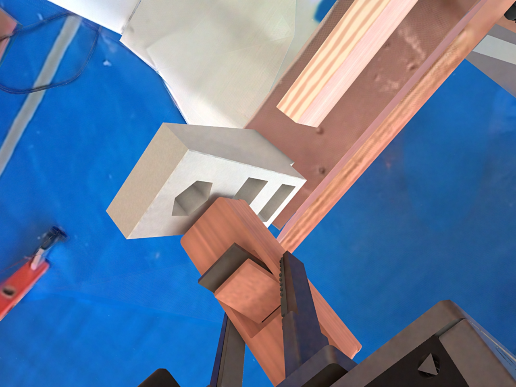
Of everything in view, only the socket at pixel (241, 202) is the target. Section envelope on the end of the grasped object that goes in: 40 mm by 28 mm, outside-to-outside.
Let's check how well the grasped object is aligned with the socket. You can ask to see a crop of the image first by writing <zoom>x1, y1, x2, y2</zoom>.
<zoom>90, 90, 380, 380</zoom>
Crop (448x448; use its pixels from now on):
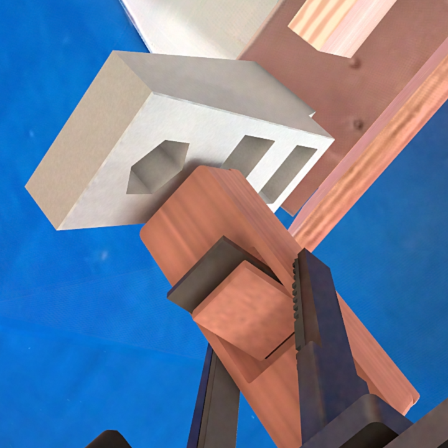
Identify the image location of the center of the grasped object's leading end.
(189, 200)
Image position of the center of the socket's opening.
(233, 173)
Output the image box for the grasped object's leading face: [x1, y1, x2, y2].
[137, 161, 239, 233]
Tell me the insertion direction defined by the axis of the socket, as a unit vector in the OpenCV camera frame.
[-0.66, -0.65, 0.38]
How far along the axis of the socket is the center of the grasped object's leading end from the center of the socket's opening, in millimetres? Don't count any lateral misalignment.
4.1 mm
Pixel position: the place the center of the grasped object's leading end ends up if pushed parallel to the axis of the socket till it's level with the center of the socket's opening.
(183, 193)
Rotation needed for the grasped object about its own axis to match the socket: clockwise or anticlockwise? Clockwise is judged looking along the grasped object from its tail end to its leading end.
anticlockwise
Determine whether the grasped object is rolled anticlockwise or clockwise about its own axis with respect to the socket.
clockwise
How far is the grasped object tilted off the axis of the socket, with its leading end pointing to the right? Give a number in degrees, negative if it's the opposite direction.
+5
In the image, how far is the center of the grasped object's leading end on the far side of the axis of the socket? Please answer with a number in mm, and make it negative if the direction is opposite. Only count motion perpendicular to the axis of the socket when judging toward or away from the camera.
-19.9
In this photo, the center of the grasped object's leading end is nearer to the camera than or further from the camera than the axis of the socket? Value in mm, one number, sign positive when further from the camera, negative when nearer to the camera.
-19.9
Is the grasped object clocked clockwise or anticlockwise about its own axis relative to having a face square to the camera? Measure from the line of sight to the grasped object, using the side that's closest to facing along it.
anticlockwise
